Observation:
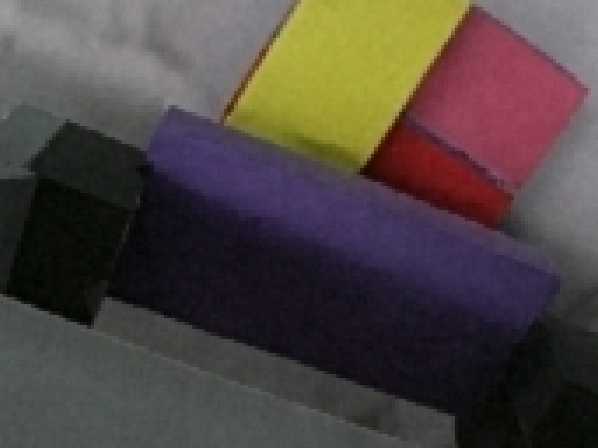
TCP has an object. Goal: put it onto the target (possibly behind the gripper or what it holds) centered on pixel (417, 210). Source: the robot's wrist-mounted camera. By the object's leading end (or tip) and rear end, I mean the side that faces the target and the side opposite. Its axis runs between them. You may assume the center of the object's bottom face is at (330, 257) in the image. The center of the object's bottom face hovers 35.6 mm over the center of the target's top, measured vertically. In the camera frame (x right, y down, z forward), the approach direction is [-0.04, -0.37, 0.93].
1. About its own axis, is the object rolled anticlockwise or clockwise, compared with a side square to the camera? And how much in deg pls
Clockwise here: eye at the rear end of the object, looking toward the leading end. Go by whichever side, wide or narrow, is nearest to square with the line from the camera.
Clockwise, 27 degrees
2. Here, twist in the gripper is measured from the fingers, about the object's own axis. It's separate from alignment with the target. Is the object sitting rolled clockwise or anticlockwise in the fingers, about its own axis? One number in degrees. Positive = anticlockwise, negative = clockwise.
1
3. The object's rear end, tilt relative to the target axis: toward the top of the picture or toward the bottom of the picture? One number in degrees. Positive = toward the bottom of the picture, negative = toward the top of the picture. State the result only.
8
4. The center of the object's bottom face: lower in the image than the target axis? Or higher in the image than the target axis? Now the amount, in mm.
Higher, 4.4 mm
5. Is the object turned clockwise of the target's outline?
No.
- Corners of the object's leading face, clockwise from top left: (167, 101), (547, 252), (466, 389), (110, 265)
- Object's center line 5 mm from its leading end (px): (331, 279)
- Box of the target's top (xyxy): [315, 112, 517, 301]
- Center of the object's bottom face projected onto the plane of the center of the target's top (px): (322, 182)
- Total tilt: 8 degrees
